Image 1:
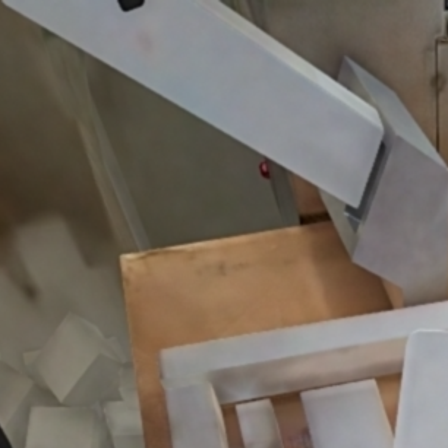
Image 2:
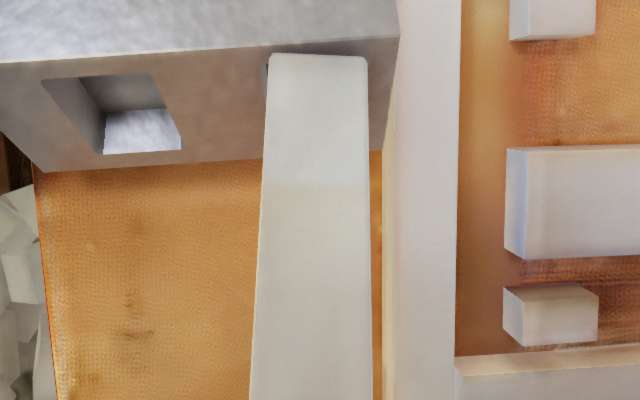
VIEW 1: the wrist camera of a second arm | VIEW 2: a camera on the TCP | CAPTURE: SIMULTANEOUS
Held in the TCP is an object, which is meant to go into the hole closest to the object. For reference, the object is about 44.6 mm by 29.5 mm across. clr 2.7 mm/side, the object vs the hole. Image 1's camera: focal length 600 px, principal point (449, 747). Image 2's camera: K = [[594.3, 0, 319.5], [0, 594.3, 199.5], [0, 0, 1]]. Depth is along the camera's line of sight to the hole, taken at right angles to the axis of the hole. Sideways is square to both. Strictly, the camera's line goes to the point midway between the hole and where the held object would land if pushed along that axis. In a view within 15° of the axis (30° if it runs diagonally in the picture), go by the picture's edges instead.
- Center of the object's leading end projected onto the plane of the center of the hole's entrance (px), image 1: (370, 163)
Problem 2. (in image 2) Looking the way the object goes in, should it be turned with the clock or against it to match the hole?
Against it
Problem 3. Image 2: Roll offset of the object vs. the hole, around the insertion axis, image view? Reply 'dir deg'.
cw 4.5
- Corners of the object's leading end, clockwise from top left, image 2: (269, 49), (367, 54), (352, 127), (272, 123)
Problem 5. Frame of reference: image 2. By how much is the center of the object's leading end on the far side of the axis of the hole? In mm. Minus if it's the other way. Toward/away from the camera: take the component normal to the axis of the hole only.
-10.4
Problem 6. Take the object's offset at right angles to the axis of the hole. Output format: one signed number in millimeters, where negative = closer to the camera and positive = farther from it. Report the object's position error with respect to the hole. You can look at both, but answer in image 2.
-10.4
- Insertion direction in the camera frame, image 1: [0.81, 0.00, 0.59]
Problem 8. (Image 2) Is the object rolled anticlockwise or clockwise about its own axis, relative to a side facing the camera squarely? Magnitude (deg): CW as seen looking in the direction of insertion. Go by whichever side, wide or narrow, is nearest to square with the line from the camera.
1.9° clockwise
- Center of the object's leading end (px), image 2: (315, 92)
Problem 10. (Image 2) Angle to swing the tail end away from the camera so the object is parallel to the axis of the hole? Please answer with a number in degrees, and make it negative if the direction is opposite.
-1.2
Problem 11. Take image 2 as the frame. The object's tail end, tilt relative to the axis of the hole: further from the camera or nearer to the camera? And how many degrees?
1.2° further
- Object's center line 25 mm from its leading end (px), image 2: (313, 160)
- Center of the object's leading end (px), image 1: (367, 161)
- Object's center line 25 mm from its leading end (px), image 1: (331, 138)
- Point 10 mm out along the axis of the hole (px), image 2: (318, 130)
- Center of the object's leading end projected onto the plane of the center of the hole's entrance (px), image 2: (315, 88)
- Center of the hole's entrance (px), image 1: (363, 181)
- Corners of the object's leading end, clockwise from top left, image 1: (378, 110), (385, 131), (357, 210), (351, 189)
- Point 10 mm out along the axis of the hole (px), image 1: (350, 173)
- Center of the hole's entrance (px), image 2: (316, 105)
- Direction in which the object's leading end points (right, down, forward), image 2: [0.02, -0.93, 0.38]
